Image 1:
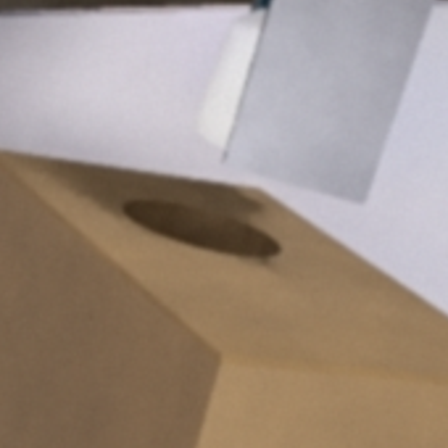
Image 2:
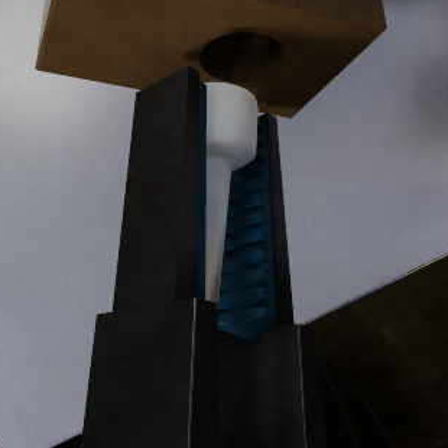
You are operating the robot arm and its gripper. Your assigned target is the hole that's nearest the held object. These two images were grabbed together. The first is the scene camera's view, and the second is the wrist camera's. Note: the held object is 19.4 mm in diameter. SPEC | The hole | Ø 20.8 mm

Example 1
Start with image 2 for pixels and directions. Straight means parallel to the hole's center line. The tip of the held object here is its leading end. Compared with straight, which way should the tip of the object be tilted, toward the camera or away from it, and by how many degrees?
Away from the camera, 2.6°
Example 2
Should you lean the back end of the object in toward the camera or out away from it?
toward
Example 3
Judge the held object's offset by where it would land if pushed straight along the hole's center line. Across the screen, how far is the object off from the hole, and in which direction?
6.5 mm to the left
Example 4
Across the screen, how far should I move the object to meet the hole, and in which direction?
6.5 mm to the right
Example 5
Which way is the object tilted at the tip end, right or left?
Right
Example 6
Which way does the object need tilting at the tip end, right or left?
Left
